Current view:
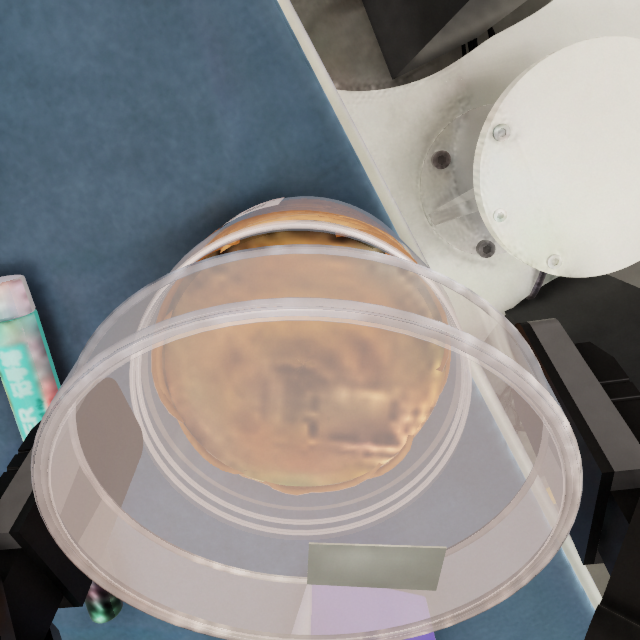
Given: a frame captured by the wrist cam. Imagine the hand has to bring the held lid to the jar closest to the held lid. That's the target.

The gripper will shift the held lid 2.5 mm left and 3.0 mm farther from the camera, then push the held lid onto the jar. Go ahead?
No. Swing the held lid's back end 17 degrees closer to the camera, pivoting on its leading end. Then make that move, and push it straight on.

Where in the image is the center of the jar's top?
(300, 395)

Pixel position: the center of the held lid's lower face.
(309, 454)

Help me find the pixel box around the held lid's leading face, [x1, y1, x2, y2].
[70, 244, 548, 579]

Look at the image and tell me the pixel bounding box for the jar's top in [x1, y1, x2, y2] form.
[128, 221, 474, 537]

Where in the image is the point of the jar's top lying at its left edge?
(127, 384)

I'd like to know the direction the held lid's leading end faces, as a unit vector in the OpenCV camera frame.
[0.01, -0.57, 0.82]

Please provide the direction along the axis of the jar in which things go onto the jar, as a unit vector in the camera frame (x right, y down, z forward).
[0.00, -0.31, 0.95]

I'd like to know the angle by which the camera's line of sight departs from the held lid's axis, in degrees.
49

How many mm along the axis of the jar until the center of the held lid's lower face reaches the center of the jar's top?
29.2 mm

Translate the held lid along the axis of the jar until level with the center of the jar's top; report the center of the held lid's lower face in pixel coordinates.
(312, 384)

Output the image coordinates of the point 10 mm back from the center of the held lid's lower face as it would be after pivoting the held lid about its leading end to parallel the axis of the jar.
(307, 488)
